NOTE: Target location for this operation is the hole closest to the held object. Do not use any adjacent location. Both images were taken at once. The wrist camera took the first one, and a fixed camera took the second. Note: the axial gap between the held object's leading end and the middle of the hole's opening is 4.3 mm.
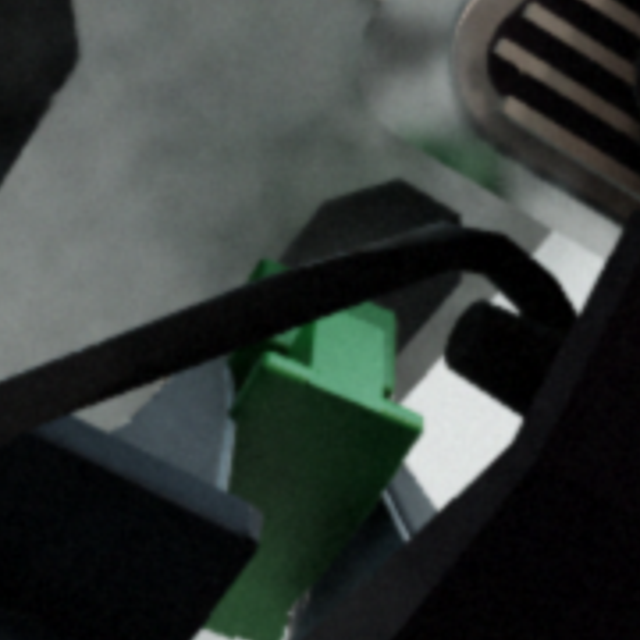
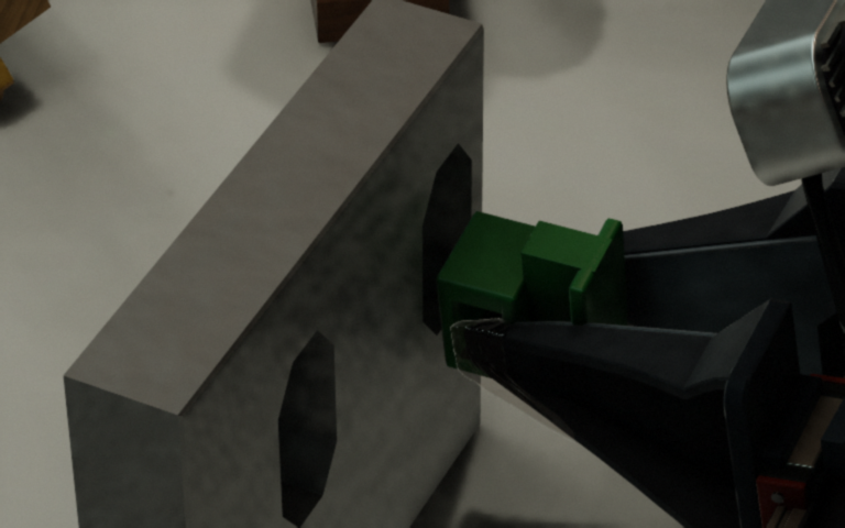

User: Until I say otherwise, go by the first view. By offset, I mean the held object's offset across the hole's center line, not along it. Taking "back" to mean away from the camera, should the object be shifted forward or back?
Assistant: forward
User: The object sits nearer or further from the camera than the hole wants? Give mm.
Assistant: Further, 7.0 mm.
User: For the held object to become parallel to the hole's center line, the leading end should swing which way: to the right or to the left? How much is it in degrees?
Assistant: 2° right
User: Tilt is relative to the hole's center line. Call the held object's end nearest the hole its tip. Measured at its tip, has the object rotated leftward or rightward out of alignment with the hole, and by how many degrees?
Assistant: Leftward, 2°
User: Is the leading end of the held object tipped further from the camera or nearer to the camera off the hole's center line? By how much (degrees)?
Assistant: 1° further
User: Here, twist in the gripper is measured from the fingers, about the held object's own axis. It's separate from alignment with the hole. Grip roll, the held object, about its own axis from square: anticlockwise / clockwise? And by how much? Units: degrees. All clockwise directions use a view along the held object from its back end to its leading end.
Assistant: 6° anticlockwise
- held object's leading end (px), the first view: [290, 350]
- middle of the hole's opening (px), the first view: [343, 302]
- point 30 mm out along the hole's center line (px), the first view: [323, 443]
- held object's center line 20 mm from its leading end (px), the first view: [278, 443]
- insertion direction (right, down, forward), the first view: [0.10, -0.45, 0.89]
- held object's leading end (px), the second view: [459, 288]
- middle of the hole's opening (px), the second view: [447, 241]
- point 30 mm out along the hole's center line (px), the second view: [577, 282]
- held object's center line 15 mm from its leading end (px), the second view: [524, 305]
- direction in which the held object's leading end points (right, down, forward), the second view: [-0.91, -0.24, 0.33]
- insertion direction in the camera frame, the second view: [-0.90, -0.29, 0.33]
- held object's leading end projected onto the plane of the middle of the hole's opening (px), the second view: [440, 282]
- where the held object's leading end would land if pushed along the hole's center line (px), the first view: [293, 332]
